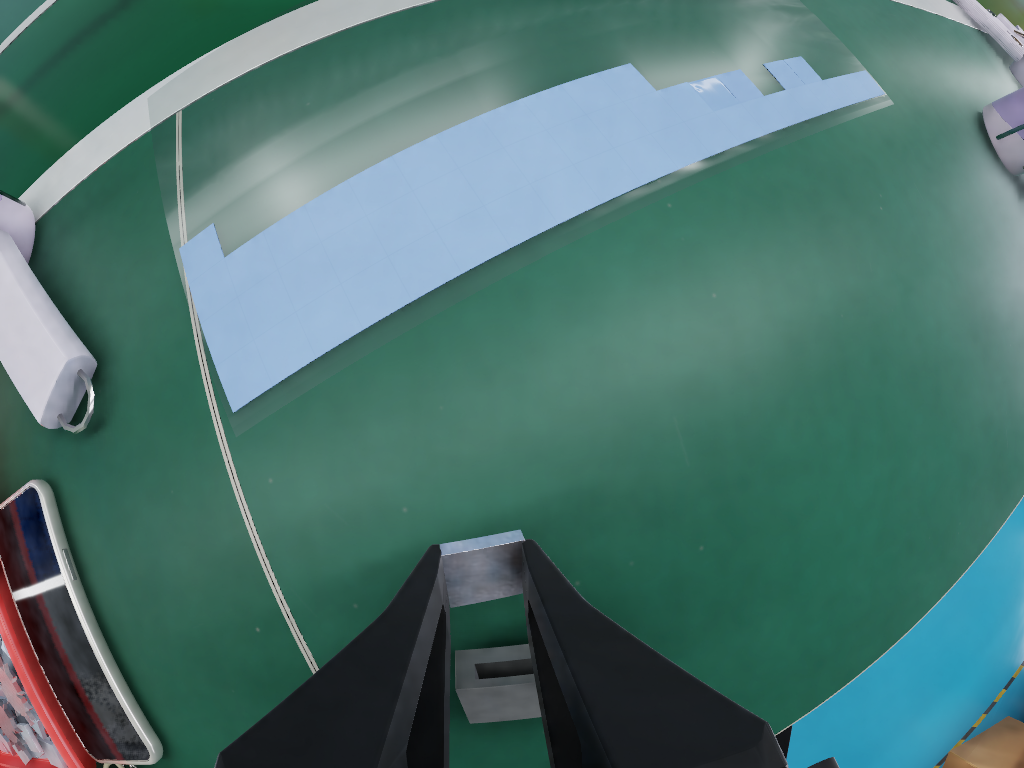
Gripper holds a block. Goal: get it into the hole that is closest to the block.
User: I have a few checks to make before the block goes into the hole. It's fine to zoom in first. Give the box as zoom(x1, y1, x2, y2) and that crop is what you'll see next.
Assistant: zoom(360, 470, 600, 710)
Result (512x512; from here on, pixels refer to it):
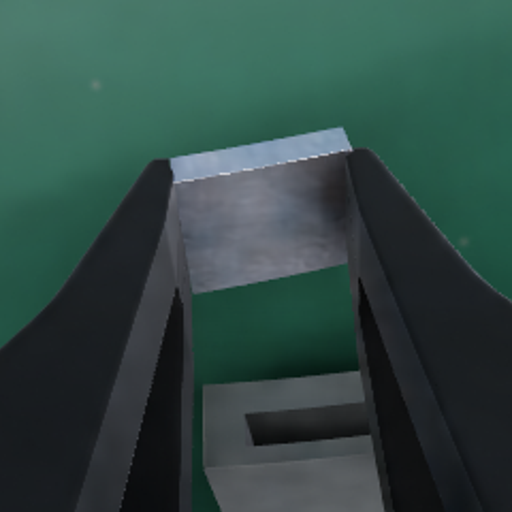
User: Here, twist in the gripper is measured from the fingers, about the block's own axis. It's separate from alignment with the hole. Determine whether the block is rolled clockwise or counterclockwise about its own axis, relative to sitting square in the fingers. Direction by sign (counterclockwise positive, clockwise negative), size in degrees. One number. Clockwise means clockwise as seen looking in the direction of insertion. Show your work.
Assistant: Across its leading end, its midline runs from (190,282) to (348,251)
Square in the fingers, that would run from (189,271) to (351,261)
So it's rolled about 10° counterclockwise
Final answer: 10
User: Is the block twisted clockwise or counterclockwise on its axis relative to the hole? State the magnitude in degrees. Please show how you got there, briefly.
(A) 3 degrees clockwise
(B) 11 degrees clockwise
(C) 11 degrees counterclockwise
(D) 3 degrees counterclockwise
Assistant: Across its leading end, its midline runs from (190,282) to (348,251)
Matched to the hole, that would run from (189,271) to (351,261)
So it's rolled about 11° counterclockwise
Final answer: C
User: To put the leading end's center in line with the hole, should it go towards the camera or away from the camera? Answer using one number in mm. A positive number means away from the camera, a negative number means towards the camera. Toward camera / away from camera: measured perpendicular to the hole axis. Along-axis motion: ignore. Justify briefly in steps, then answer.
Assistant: Leading end at (270,267), hole at (321,423)
Gap along the axis ≈ 31.6 mm
Pushed straight in, it lands at (295,392)
Its miss has a component of 34.5 px away from the camera
Scale that way ≈ 5.79 px/mm
Offset = 34.5 / 5.79 = 6.0 mm
Final answer: -6.0
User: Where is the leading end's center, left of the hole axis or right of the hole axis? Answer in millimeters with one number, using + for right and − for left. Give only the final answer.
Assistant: -2.7
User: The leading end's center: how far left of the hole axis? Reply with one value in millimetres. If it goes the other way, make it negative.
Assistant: 2.7
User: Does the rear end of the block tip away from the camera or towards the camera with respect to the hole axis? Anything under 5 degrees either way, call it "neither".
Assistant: neither
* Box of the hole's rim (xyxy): [244, 397, 400, 446]
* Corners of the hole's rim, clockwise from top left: (244,413), (395,397), (400,430), (245,446)
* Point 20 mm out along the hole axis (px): (308,352)
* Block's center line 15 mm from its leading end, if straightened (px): (254,188)
